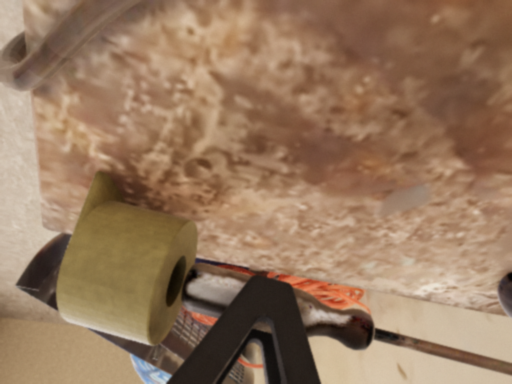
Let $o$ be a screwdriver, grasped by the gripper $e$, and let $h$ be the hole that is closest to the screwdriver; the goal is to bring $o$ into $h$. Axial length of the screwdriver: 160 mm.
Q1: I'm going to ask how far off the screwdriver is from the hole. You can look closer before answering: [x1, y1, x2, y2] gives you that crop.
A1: [140, 134, 390, 384]
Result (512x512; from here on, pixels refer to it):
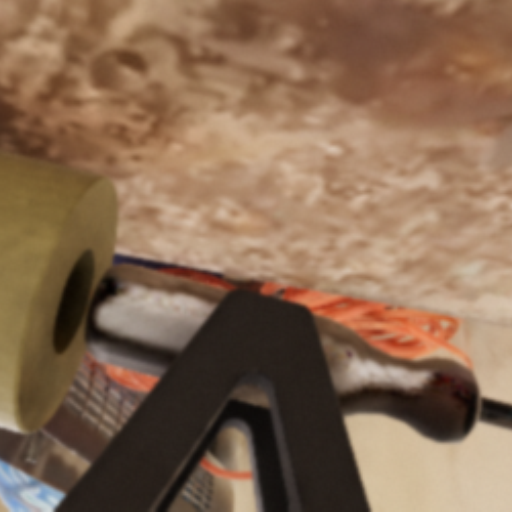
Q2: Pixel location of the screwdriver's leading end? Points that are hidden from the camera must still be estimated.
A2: (92, 305)
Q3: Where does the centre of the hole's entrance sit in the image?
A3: (75, 300)
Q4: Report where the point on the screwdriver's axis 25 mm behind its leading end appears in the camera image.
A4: (226, 340)
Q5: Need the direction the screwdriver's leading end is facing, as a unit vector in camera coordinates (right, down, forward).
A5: [-0.97, -0.23, 0.08]
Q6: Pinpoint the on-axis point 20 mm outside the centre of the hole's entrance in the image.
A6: (180, 328)
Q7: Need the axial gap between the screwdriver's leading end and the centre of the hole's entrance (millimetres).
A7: 4 mm
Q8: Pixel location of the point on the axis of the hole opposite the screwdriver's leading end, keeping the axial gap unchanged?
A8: (94, 305)
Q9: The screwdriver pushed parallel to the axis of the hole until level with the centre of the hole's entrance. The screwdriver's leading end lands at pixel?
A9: (73, 300)
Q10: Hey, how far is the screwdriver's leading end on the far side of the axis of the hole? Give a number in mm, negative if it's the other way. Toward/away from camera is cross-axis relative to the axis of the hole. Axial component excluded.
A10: -2
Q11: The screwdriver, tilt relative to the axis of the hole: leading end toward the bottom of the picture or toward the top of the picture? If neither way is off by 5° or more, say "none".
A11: none
